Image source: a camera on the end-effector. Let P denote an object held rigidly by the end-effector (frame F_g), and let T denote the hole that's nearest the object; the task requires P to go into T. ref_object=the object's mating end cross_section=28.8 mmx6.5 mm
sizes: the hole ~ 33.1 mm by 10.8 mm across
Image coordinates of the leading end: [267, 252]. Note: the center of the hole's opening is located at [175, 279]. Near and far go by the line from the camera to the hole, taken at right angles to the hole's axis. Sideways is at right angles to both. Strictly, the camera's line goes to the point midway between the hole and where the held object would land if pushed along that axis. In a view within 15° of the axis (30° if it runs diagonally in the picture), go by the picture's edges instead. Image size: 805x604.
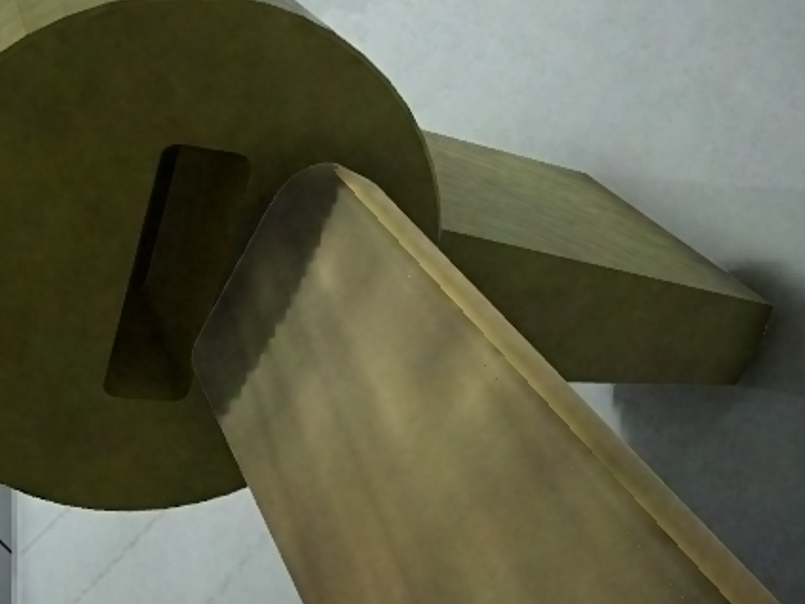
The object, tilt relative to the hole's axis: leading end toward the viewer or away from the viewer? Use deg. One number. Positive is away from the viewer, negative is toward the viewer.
3
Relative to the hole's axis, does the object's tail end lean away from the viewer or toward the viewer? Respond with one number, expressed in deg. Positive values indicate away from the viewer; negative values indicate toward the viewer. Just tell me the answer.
-3
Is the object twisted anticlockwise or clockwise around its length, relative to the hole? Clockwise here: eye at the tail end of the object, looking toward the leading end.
clockwise
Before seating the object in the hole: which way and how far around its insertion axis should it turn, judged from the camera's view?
counterclockwise 16°
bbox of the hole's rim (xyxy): [100, 141, 255, 403]
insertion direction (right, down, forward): [-0.25, -0.39, 0.89]
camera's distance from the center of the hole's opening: 12.8 cm
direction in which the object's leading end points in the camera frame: [-0.22, -0.35, 0.91]
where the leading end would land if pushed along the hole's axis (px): [257, 236]
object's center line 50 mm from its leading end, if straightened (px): [460, 557]
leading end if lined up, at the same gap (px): [183, 297]
